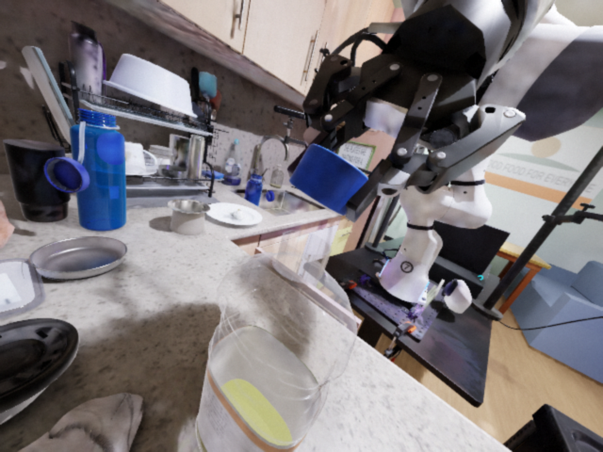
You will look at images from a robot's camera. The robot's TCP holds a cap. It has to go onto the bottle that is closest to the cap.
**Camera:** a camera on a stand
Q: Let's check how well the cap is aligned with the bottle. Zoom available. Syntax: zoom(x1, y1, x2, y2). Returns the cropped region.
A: zoom(240, 110, 390, 260)
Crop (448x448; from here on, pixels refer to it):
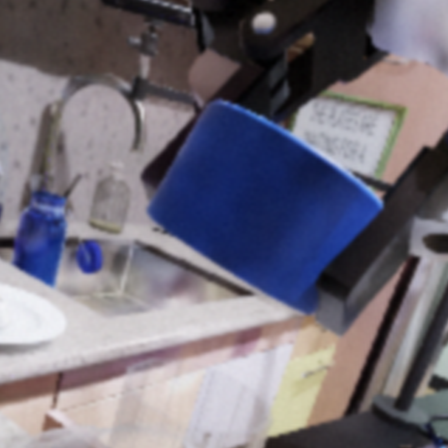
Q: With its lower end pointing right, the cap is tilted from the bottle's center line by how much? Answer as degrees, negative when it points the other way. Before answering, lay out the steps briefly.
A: Lower end at (228, 264)
20 mm back along its center line: (279, 182)
If it were straight, that would be at (257, 171)
The difference has a component of 24.7 px right
At about 4.88 px/mm, that's 24.7 / 4.88 = 5.1 mm
Its top leans asin(5.1 / 20) = 15° that way, so its lower end points left
Answer: -15
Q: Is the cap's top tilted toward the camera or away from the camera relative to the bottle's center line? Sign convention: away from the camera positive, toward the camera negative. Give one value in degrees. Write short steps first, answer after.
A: If it were straight, the cap would be seen about 78° from end-on
It's seen about 86° from end-on
Its top leans 86 - 78 = 8° away from the camera, so its lower end points toward the camera
Answer: 8
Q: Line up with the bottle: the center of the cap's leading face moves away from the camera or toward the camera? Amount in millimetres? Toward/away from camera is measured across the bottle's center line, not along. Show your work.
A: Lower end at (228, 264), bottle at (199, 393)
Gap along the axis ≈ 31.7 mm
Pushed straight on, it lands at (188, 394)
Its miss has a component of 4.1 px toward the camera
Scale that way ≈ 1.75 px/mm
Offset = 4.1 / 1.75 = 2.3 mm
Answer: Away, 2.3 mm
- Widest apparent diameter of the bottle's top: 153 px
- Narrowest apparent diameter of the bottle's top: 62 px
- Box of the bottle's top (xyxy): [125, 359, 272, 435]
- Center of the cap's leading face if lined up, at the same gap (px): (239, 265)
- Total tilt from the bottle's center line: 17°
